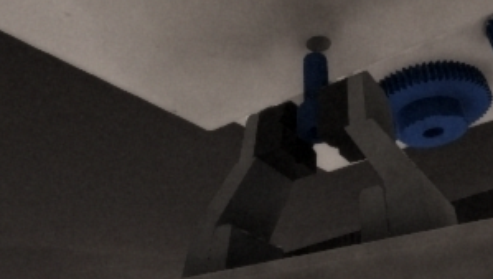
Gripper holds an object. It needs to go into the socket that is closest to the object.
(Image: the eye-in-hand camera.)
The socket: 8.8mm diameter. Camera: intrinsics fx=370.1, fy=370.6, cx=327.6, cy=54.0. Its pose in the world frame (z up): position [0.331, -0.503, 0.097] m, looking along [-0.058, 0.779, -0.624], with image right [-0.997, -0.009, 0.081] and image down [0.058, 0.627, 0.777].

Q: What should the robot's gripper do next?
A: Tilt the object's tail end 4.4° away from the camera, pivoting on its leading end. Shift the object 1.6 mm right. Then guide it straight in.

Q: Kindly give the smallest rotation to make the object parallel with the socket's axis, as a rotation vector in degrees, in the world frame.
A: [-4, -1, 0]

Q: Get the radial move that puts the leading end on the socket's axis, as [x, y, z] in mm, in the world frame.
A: [-1.6, -0.1, 0.0]

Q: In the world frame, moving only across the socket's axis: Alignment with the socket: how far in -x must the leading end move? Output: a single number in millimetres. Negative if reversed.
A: 1.6
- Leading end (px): [315, 59]
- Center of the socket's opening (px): [318, 44]
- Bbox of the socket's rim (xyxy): [306, 36, 331, 52]
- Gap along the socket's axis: 6.8 mm
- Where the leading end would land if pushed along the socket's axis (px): [314, 44]
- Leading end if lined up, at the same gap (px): [320, 59]
